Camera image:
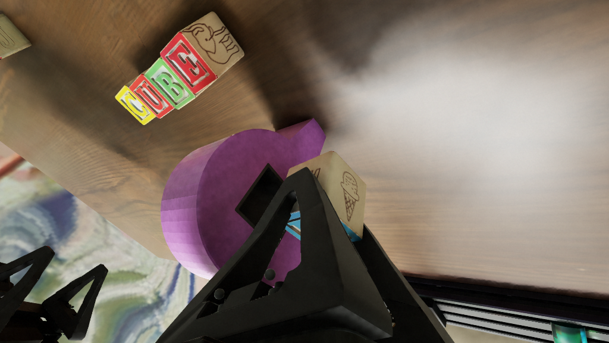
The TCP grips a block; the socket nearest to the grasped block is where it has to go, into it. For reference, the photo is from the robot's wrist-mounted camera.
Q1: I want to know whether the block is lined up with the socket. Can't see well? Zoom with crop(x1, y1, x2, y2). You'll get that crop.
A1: crop(220, 120, 400, 300)
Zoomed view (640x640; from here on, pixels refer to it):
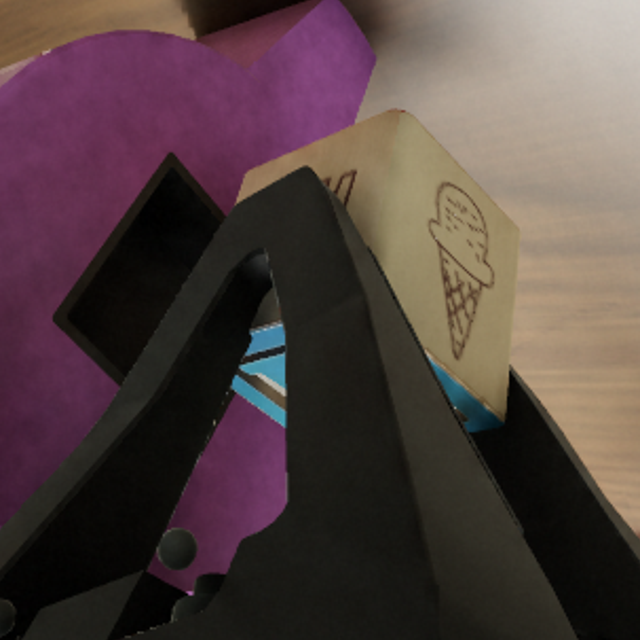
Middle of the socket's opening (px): (183, 304)
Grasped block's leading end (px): (282, 315)
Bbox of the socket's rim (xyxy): [65, 165, 280, 446]
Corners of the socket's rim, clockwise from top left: (172, 165), (280, 293), (196, 446), (65, 317)
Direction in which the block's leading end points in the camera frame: [-0.74, 0.30, 0.60]
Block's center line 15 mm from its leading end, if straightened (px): (364, 310)
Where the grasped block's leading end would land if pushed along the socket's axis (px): (184, 322)
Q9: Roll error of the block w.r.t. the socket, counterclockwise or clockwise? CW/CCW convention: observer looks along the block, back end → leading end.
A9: Counterclockwise
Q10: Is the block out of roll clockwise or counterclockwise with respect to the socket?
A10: Counterclockwise
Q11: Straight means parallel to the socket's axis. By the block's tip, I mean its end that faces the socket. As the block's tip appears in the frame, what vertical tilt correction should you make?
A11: Tip tilted up
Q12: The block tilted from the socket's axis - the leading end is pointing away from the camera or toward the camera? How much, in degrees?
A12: 3° toward
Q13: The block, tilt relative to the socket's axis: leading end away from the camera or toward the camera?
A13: Toward
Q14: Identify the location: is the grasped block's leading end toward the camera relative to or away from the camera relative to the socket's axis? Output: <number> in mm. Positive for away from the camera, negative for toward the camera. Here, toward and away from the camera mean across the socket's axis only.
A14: 0
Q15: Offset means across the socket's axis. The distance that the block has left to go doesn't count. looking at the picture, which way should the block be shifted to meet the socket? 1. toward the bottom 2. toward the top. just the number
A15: 2
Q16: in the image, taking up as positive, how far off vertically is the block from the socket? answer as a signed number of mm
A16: -3 mm
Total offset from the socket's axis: 3 mm
